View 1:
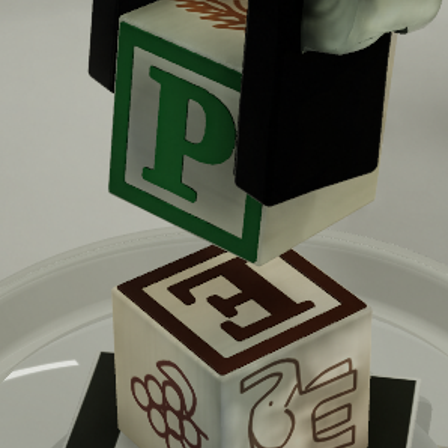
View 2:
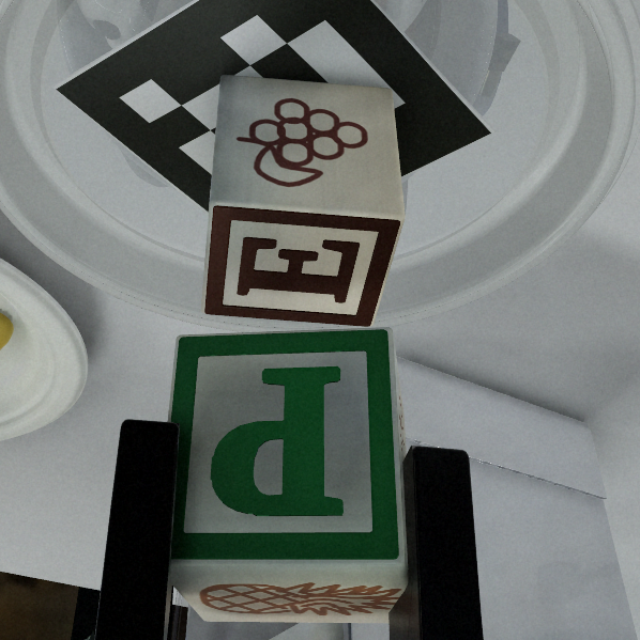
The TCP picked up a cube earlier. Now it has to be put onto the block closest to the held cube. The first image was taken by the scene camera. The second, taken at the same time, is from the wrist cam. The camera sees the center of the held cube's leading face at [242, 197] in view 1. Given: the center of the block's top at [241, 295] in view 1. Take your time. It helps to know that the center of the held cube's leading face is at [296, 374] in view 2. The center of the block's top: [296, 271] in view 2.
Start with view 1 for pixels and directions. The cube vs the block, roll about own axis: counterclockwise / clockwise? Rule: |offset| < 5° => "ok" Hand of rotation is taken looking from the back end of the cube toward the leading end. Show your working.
Across its leading end, its midline runs from [169, 162] to [320, 234]
Matched to the block, that would run from [186, 156] to [302, 241]
So it's rolled about 14° counterclockwise
So: Counterclockwise

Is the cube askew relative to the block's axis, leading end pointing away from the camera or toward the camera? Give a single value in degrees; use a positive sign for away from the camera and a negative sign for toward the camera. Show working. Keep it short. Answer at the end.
If it were straight, the cube would be seen about 56° from end-on
It's seen about 61° from end-on
Its back end leans 61 - 56 = 5° away from the camera, so its leading end points toward the camera
So: -5

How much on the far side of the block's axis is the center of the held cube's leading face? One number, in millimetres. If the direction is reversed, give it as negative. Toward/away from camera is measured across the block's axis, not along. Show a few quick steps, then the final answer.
View 1: leading end at [242, 197], block at [241, 295]
View 2: leading end at [296, 374], block at [296, 271]
Let g be the gap along the axis, d the offset away from view 1's camera, and s the offset to the right in view 1
s ≈ 0.3 mm
In view 1 it looks 14.8 mm out along the axis: 0.8 g + 0.59 d = 14.8
In view 2 it looks 0.0 mm across the axis (right is positive): 0.74 d - 0.68 s = 0.0
Solving: g = 18.3 mm, d = 0.3 mm
So: 0.3

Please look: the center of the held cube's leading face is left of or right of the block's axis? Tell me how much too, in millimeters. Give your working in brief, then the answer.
Leading end at [242, 197], block at [241, 295]
Gap along the axis ≈ 18.2 mm
Pushed straight on, it lands at [243, 294]
Its miss has a component of 2.1 px right
Scale that way ≈ 6.42 px/mm
Offset = 2.1 / 6.42 = 0.3 mm
So: 0.3 mm right

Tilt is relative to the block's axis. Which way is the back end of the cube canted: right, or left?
It's canted right.

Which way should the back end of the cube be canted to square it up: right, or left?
It should be canted left.

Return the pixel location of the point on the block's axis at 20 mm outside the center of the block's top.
[240, 188]

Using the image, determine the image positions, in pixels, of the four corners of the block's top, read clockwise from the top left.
[108, 285], [260, 219], [375, 305], [220, 379]

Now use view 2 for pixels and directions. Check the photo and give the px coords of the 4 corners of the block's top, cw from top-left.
[208, 202], [407, 219], [374, 330], [199, 317]

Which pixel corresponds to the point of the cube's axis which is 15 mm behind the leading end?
[294, 479]

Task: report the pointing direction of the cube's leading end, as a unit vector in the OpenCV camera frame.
[0.05, -0.76, 0.64]

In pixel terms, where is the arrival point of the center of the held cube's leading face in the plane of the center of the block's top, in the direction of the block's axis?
[296, 272]
